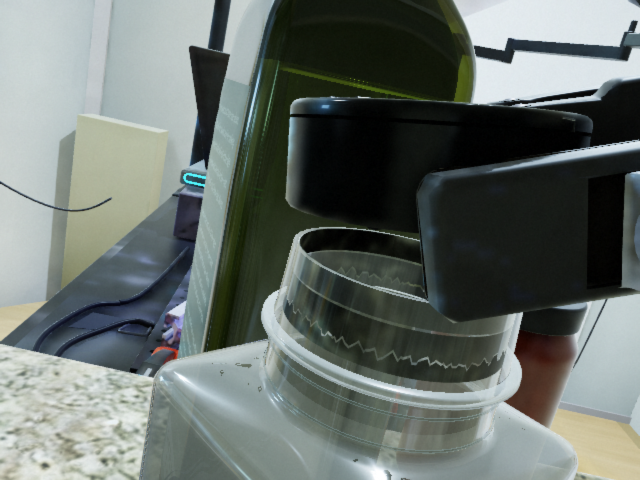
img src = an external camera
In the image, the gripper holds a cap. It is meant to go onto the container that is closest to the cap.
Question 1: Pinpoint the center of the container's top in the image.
[407, 260]
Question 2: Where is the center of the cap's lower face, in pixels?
[424, 209]
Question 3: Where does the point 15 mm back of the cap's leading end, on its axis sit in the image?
[432, 132]
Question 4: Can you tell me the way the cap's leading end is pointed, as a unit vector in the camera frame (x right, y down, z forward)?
[-0.07, 0.98, 0.20]
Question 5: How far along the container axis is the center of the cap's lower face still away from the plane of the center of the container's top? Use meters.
0.0116 m
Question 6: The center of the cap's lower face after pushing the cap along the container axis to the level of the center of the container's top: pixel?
[409, 264]
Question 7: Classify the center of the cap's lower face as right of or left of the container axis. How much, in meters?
right, 0.0006 m
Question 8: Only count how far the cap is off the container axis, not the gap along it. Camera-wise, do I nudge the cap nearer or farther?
farther
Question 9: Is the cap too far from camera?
No
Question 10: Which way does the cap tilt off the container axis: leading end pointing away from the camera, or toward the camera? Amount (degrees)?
toward, 1°
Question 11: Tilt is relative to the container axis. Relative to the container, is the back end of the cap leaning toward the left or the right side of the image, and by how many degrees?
Toward the left side, 9 degrees
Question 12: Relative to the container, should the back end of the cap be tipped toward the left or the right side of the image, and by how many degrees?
Toward the right side, 9 degrees
